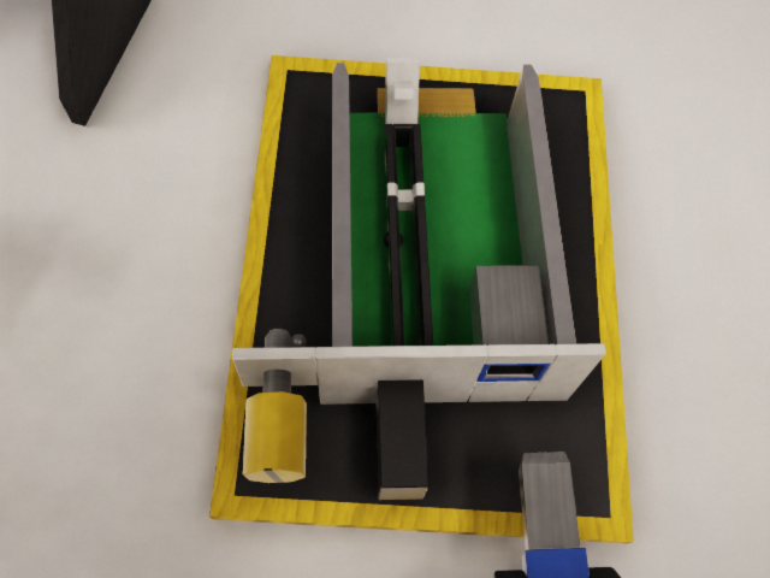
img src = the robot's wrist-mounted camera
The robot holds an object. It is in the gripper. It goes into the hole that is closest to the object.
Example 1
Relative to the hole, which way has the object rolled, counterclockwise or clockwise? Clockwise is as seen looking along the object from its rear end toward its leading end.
counterclockwise
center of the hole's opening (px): (512, 373)
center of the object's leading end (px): (542, 455)
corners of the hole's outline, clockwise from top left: (490, 366), (543, 365), (534, 379), (484, 379)
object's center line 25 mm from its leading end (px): (553, 560)
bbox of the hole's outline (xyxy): [484, 365, 543, 379]
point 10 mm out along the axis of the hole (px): (516, 410)
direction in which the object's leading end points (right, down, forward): [-0.02, -0.91, 0.42]
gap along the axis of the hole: 21.4 mm
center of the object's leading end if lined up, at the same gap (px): (521, 454)
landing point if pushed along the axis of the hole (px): (533, 374)
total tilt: 1°
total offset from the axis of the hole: 5.6 mm
